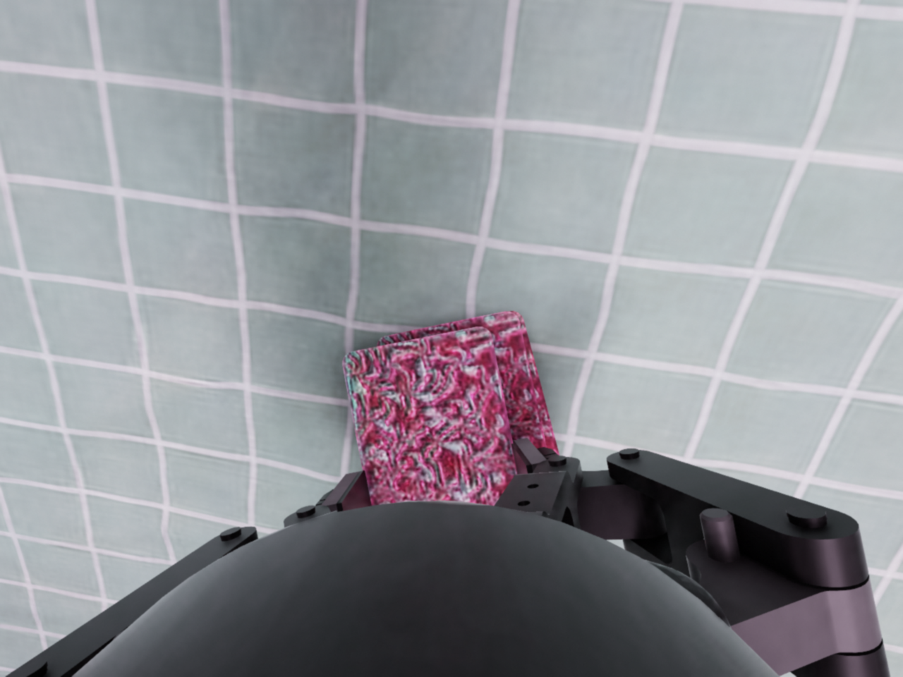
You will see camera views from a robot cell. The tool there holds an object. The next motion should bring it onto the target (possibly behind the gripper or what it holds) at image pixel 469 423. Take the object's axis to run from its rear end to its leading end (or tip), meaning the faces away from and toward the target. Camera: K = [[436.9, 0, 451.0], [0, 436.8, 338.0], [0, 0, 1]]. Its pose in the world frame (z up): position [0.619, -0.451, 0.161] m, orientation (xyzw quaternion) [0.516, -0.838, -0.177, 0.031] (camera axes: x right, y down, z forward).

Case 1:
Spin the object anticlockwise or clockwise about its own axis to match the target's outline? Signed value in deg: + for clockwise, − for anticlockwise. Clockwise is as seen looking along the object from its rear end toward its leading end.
0
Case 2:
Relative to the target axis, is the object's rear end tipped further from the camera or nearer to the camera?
nearer
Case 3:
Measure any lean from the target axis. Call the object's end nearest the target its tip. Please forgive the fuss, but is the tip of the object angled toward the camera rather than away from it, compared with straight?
No
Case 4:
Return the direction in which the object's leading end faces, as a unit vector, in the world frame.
[-0.28, 0.15, -0.95]
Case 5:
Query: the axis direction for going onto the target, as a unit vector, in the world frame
[0.00, 0.00, -1.00]
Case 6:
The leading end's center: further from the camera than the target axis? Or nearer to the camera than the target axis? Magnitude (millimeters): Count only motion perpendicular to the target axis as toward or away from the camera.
0.4 mm nearer
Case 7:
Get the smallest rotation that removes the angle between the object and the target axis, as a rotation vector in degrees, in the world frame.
[-9, -16, 0]
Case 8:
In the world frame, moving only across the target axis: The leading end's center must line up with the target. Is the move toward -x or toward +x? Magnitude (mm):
0.4 mm -x
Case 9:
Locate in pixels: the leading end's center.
(464, 449)
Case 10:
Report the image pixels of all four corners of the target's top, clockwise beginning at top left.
(373, 337), (518, 308), (558, 502), (429, 516)
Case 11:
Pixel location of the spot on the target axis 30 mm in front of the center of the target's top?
(461, 467)
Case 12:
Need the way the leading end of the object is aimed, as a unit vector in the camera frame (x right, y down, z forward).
[0.13, -0.01, 0.99]
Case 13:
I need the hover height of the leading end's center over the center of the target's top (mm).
19.4
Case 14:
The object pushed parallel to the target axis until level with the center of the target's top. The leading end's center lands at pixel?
(469, 422)
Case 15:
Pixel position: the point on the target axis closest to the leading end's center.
(464, 450)
